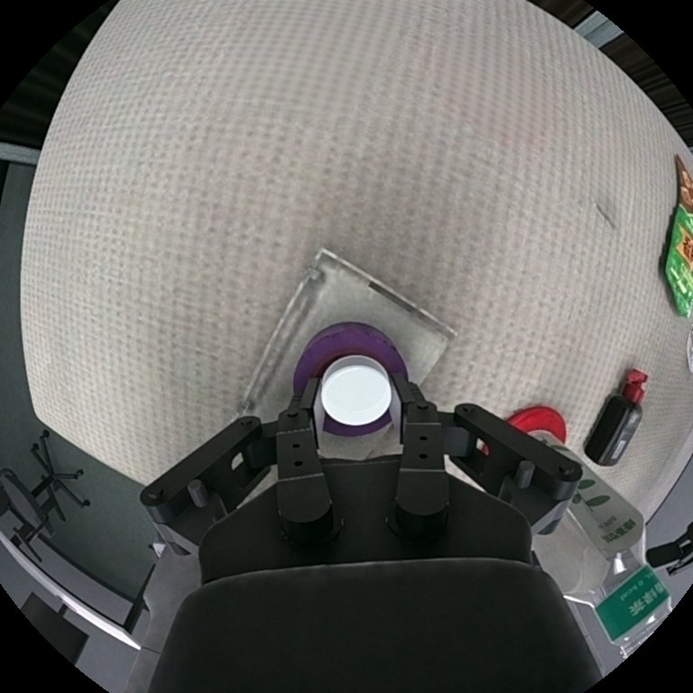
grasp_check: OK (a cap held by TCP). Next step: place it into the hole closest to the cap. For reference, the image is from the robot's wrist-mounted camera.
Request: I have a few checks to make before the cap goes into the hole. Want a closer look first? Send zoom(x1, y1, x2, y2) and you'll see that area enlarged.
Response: zoom(260, 290, 420, 450)
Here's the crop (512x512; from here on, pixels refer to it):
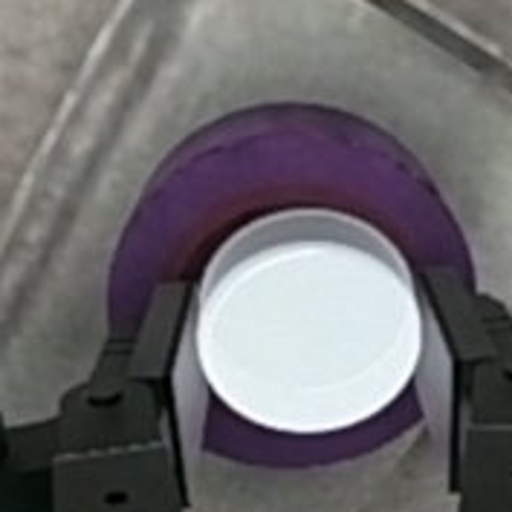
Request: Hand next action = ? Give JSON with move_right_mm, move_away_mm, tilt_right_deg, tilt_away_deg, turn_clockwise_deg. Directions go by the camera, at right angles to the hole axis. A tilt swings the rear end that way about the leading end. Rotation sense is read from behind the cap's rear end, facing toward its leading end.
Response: {"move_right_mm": -2.7, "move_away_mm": 3.6, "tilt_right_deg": 0, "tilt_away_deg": -6, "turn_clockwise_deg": 0}
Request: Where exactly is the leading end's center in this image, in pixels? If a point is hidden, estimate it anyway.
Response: [307, 306]
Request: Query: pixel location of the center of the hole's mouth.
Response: [292, 315]
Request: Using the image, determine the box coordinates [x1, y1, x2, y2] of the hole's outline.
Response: [174, 203, 410, 416]
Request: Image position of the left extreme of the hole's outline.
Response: [174, 322]
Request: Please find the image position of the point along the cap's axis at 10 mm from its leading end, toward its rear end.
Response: [309, 336]
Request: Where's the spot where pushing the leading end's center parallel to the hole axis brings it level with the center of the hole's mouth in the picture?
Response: [306, 296]
